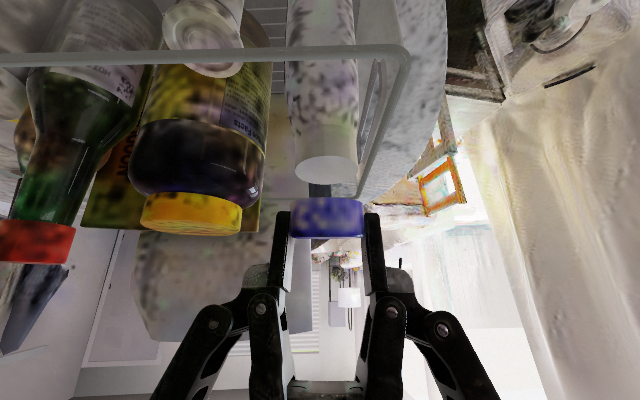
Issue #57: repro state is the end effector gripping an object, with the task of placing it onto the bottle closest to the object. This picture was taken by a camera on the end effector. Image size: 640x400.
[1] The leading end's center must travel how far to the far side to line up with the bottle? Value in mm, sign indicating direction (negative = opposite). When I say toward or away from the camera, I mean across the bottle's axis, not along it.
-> -0.1

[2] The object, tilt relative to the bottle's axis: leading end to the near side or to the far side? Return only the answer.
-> Near side

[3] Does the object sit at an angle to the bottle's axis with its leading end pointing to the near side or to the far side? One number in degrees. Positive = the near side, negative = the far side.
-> 8

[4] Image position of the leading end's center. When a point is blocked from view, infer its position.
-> (326, 204)

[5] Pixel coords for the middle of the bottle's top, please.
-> (326, 172)

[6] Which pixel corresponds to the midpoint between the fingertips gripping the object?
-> (326, 216)

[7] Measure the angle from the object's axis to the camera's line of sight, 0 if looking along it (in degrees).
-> 80°

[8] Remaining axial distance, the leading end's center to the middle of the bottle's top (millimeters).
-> 18.7 mm

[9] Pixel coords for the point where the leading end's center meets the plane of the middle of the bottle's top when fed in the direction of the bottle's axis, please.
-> (326, 172)

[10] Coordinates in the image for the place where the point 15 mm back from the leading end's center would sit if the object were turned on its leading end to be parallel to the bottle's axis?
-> (326, 232)

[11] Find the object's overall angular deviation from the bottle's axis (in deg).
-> 8°
